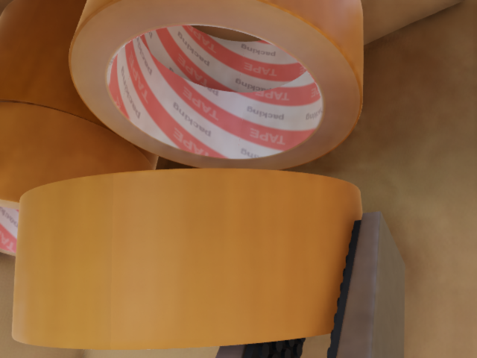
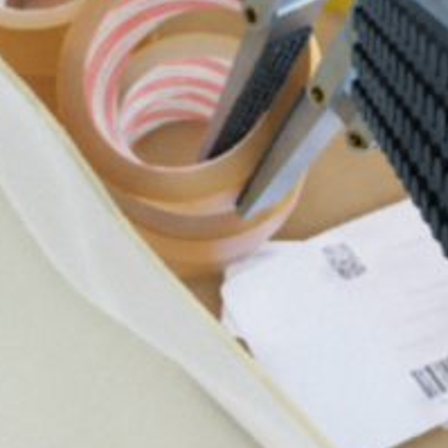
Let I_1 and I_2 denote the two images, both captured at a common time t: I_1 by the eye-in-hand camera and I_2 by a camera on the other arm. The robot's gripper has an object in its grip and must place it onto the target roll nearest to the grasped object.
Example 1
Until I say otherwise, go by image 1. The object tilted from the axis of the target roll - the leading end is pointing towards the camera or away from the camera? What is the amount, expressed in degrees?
towards, 13.7°

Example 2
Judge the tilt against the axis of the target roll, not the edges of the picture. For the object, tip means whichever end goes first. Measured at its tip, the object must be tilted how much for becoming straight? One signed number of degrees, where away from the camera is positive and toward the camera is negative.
+13.7°
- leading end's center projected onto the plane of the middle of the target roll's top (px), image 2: [201, 132]

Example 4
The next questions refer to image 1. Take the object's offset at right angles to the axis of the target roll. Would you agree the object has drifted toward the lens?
Yes

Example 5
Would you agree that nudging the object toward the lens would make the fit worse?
Yes
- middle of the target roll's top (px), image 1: [214, 105]
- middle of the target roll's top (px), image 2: [198, 132]
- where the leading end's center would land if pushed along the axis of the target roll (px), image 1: [214, 103]
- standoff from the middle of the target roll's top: 38.8 mm
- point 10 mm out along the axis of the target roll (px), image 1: [210, 129]
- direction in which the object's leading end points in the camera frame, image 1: [-0.04, -0.98, 0.20]
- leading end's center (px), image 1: [196, 203]
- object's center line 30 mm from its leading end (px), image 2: [182, 74]

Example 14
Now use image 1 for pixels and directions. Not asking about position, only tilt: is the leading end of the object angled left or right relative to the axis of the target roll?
left

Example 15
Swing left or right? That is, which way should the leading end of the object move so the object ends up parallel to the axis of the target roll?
right
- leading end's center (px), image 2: [202, 95]
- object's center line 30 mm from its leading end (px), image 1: [198, 302]

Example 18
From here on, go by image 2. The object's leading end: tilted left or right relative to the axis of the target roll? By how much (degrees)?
right, 14.7°

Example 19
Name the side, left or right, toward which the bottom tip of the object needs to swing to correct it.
left
